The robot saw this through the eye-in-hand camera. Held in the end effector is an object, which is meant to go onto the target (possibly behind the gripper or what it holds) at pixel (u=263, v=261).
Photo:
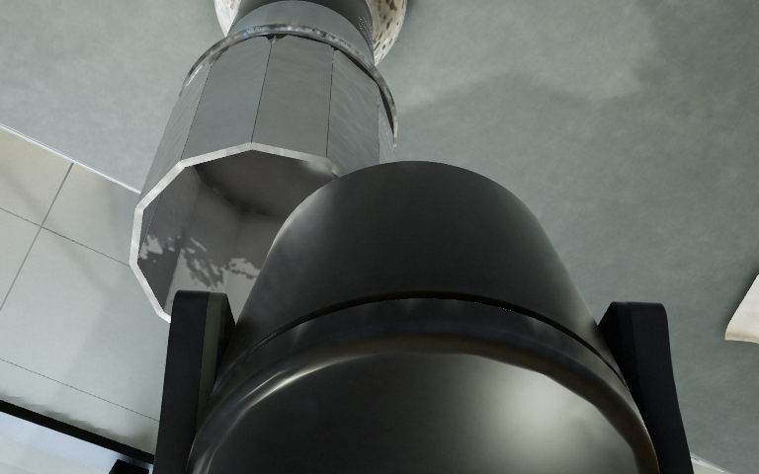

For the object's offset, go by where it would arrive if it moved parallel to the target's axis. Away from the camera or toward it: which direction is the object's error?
Toward the camera.
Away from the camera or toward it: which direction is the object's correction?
Away from the camera.
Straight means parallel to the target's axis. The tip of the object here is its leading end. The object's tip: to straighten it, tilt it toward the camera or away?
Toward, by 4°.
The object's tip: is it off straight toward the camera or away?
Away, by 4°.
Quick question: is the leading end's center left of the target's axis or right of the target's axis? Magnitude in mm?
right, 26.3 mm
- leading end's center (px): [410, 288]
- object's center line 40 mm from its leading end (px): [421, 457]
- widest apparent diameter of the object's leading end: 291 px
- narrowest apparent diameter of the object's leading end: 239 px
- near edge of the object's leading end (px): [423, 157]
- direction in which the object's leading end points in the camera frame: [-0.01, -0.52, 0.85]
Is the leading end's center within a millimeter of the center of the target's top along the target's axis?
no
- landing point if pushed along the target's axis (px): [407, 251]
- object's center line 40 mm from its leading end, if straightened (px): [421, 471]
